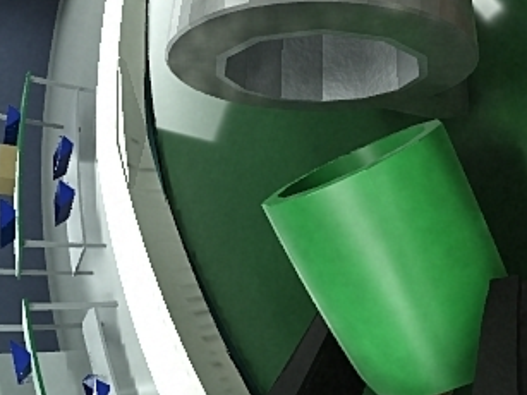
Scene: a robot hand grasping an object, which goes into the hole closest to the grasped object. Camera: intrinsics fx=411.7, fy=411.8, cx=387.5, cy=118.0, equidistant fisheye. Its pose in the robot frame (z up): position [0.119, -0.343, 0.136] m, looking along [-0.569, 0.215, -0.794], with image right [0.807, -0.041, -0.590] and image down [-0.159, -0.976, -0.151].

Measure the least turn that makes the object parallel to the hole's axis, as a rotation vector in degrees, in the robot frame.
[-25, 0, -10]
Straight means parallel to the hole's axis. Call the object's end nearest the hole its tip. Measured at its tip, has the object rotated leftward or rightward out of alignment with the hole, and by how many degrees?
Leftward, 24°
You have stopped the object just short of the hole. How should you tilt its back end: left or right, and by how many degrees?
Left, 24°
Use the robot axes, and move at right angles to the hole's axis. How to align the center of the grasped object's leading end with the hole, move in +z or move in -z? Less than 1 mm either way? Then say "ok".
+z
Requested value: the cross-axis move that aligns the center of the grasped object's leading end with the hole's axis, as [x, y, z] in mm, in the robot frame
[-3.7, 0.0, 5.9]
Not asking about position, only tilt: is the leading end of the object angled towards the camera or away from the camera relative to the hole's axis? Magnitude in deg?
Towards, 12°
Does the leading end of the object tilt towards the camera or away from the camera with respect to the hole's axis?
Towards
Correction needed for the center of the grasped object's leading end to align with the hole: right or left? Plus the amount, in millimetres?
Left, 7 mm
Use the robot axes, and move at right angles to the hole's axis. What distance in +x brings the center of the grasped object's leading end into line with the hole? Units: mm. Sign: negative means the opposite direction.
-4
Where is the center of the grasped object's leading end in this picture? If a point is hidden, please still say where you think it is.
(351, 160)
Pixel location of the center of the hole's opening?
(321, 75)
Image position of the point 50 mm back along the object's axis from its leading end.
(433, 327)
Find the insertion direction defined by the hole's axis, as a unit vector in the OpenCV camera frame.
[-0.04, -0.98, 0.22]
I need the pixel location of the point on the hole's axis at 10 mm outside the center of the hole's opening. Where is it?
(321, 115)
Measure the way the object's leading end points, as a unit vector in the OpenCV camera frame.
[-0.42, -0.91, -0.05]
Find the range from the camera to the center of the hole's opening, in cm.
10.1 cm
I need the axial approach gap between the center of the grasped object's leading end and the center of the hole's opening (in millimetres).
21 mm
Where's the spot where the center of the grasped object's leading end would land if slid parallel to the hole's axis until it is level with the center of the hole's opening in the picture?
(349, 77)
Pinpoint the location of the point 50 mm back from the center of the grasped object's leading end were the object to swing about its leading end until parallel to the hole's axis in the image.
(359, 364)
